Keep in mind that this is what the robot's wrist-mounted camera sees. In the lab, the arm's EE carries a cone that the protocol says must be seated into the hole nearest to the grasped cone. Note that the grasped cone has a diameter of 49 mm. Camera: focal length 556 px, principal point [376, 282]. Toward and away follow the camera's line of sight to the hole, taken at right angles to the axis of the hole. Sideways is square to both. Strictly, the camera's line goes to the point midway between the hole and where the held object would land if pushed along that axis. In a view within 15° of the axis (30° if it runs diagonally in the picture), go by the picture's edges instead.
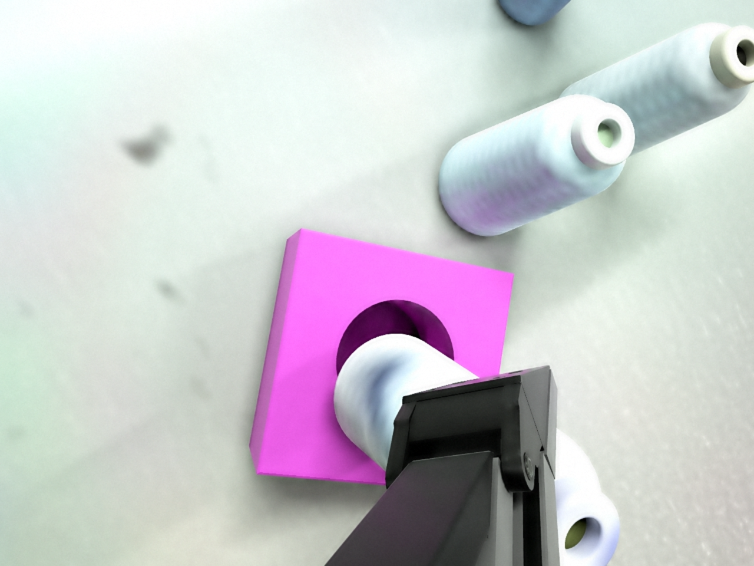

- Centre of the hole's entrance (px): [397, 362]
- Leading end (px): [389, 391]
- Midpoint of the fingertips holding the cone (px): [527, 454]
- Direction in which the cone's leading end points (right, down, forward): [-0.34, -0.09, 0.94]
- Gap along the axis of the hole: 9.7 mm
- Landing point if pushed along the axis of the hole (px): [382, 388]
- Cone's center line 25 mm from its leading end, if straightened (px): [411, 402]
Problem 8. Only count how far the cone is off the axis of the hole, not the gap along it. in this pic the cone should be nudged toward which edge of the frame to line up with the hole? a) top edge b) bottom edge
a
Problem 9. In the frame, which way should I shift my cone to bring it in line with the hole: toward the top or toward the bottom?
top
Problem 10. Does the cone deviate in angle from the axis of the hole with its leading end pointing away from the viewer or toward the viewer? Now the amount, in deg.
6 deg toward
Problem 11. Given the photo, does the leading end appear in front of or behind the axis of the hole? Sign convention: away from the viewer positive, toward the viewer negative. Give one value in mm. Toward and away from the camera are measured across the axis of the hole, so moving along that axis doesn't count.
-1.6
